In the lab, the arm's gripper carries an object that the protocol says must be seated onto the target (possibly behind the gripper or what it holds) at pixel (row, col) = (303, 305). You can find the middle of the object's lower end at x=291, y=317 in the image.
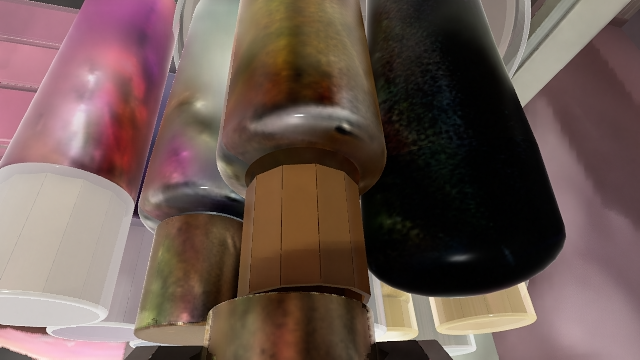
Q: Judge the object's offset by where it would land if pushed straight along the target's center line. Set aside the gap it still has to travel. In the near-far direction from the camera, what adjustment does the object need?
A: Move it farther from the camera.
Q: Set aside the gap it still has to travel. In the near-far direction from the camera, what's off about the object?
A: It's too near the camera.
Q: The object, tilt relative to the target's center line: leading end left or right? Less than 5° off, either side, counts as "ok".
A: ok
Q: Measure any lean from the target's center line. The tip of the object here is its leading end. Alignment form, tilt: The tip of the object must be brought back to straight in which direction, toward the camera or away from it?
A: The tip must be brought back 3° toward the camera.
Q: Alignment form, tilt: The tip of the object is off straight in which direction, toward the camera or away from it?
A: The tip is off straight by 3° away from the camera.
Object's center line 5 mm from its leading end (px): x=291, y=339
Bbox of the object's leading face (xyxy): [207, 291, 372, 335]
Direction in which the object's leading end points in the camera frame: [-0.03, -0.81, 0.58]
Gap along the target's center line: 3.7 mm
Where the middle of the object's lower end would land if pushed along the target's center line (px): x=291, y=302
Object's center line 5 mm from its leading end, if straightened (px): x=291, y=339
